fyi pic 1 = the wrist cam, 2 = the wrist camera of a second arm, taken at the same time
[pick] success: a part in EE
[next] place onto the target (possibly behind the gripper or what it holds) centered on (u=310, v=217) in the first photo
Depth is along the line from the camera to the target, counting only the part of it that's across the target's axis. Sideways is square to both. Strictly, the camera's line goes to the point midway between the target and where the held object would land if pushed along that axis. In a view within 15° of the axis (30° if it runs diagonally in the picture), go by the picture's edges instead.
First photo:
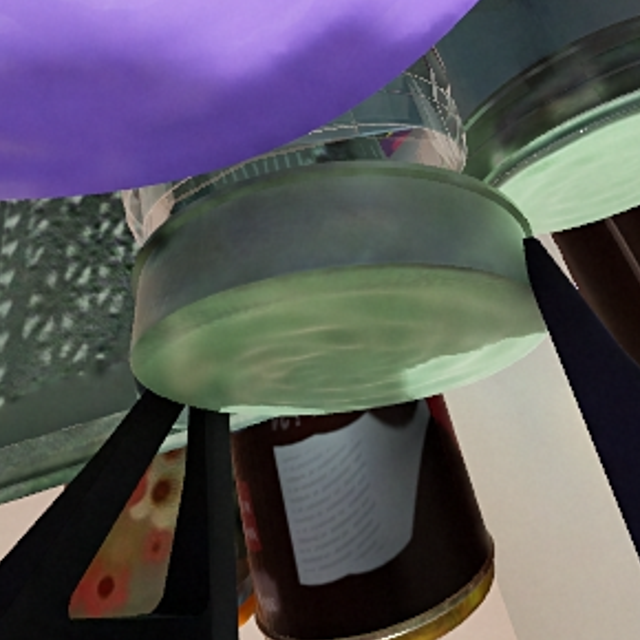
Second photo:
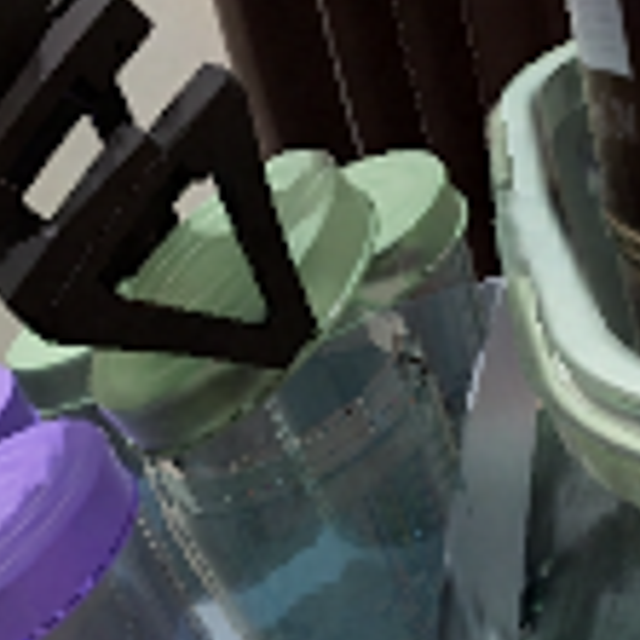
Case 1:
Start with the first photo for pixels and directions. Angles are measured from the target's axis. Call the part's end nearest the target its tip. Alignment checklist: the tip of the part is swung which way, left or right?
right
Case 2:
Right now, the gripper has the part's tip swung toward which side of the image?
Right
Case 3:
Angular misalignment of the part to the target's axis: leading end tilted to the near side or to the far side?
far side
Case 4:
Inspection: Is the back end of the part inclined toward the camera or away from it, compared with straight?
The back end is inclined 17.7° toward the camera.
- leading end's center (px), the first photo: [336, 293]
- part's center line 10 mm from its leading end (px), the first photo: [341, 329]
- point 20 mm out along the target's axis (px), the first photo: [329, 286]
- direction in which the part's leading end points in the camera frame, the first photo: [-0.10, -0.80, 0.59]
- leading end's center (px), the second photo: [244, 315]
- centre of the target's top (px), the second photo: [271, 381]
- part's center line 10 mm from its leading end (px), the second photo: [223, 292]
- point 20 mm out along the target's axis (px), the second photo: [247, 323]
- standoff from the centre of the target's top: 22 mm
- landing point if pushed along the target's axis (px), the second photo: [270, 379]
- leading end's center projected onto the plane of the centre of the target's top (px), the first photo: [315, 215]
